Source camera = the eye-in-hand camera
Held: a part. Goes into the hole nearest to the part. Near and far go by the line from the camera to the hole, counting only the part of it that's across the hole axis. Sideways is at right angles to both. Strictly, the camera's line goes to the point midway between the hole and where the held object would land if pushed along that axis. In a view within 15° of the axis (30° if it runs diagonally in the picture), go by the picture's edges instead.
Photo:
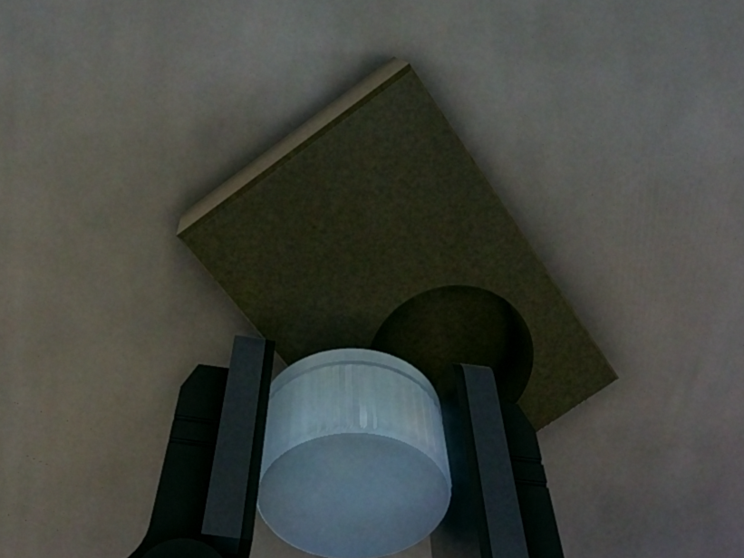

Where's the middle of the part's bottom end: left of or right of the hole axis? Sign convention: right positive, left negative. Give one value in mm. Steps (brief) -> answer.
Leading end at (350, 416), hole at (450, 364)
Gap along the axis ≈ 16.5 mm
Pushed straight in, it lands at (338, 372)
Its miss has a component of 106.5 px left
Scale that way ≈ 5.24 px/mm
Offset = 106.5 / 5.24 = 20.3 mm
Final answer: -20.3
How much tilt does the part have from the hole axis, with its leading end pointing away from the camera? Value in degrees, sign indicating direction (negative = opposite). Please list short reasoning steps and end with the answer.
Leading end at (350, 416)
10 mm back along its center line: (351, 461)
If it were straight, that would be at (358, 448)
The difference has a component of 11.2 px farther from the camera
At about 5.43 px/mm, that's 11.2 / 5.43 = 2.1 mm
Its rear end leans asin(2.1 / 10) = 12° that way, so its leading end points closer to the camera
Final answer: -12
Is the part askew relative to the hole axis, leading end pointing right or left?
right
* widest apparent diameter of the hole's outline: 170 px
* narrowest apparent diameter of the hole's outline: 149 px
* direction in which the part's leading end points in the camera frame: [0.01, -0.55, 0.84]
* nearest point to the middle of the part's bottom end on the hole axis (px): (474, 407)
